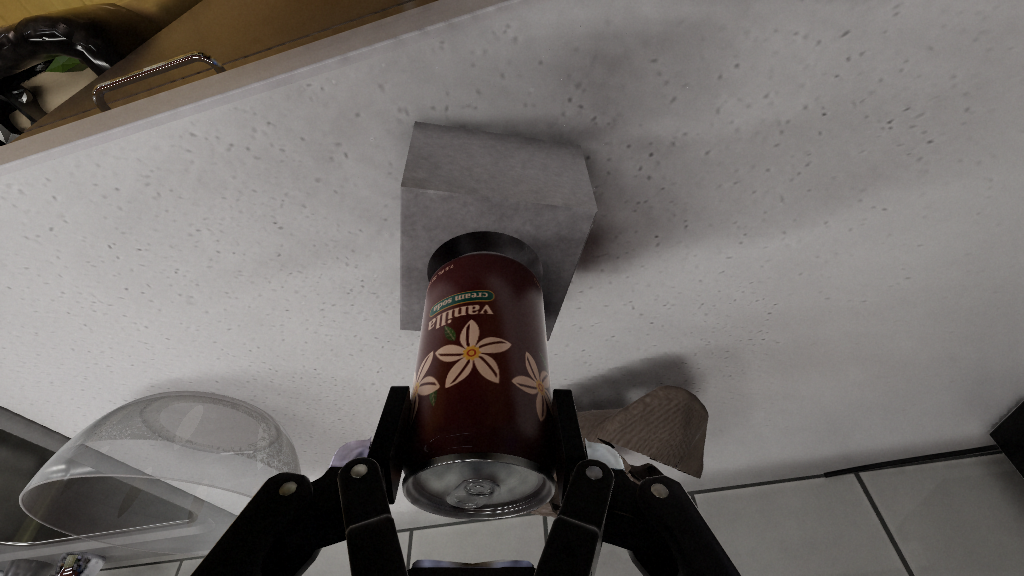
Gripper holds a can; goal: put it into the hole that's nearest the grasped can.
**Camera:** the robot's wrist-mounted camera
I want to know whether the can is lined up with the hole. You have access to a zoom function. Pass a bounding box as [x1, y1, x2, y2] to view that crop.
[240, 136, 680, 576]
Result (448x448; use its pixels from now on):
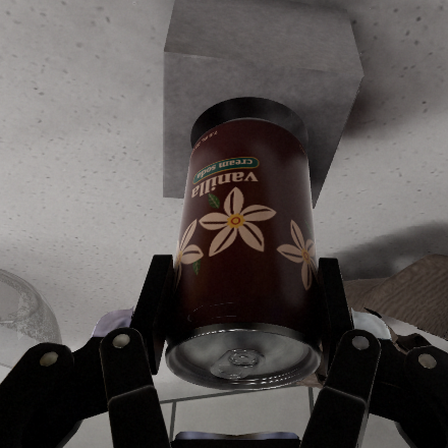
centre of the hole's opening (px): [249, 142]
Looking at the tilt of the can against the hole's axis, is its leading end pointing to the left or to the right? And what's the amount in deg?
1.2 degrees right
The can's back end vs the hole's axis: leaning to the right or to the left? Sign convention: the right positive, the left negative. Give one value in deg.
-1.2
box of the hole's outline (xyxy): [190, 97, 308, 179]
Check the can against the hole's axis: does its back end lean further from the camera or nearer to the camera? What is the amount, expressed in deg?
1.2 degrees nearer
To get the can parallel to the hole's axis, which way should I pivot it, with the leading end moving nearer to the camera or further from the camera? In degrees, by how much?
1.2 degrees nearer
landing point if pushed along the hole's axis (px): [249, 148]
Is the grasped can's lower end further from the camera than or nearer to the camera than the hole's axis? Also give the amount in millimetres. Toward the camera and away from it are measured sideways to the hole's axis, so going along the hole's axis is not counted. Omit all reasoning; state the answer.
4.4 mm further
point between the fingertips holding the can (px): [246, 268]
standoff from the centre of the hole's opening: 2.3 mm
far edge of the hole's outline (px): [249, 180]
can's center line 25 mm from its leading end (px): [248, 189]
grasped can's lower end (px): [249, 151]
